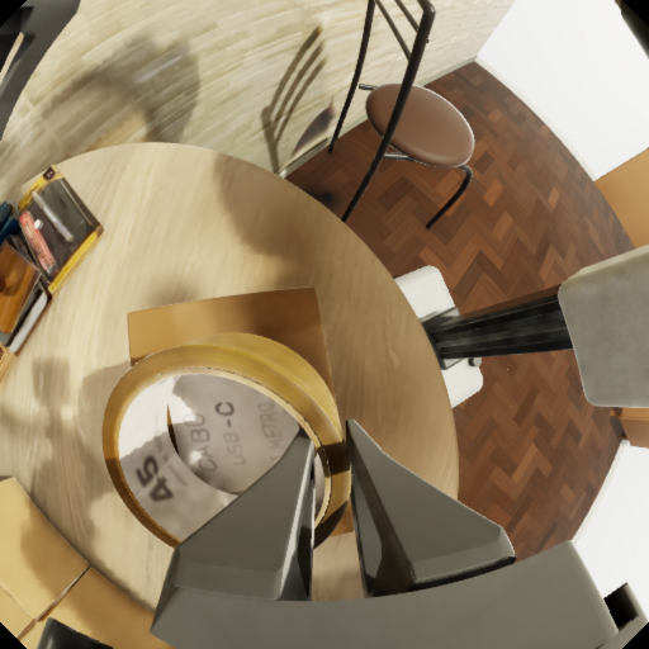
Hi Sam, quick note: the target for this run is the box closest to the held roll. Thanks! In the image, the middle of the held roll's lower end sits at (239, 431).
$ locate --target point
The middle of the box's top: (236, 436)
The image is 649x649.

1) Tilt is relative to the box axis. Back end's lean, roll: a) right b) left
b
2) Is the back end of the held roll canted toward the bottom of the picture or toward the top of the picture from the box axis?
Down
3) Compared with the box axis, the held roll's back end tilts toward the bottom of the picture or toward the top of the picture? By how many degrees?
11 degrees down
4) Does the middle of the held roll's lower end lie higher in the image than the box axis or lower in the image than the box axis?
Higher
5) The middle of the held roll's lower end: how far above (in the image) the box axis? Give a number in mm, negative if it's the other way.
6.4
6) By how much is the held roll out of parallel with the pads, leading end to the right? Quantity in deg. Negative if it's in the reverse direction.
-1
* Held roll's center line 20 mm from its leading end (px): (229, 450)
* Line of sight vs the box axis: 15 degrees
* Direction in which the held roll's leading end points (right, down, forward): [-0.04, -0.06, 1.00]
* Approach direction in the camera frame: [-0.16, 0.14, 0.98]
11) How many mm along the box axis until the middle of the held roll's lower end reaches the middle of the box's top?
Can't tell exactly from this far: probably 5 to 22 mm. A closer look would settle it.
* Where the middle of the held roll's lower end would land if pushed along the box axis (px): (243, 425)
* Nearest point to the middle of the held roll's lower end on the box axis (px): (232, 444)
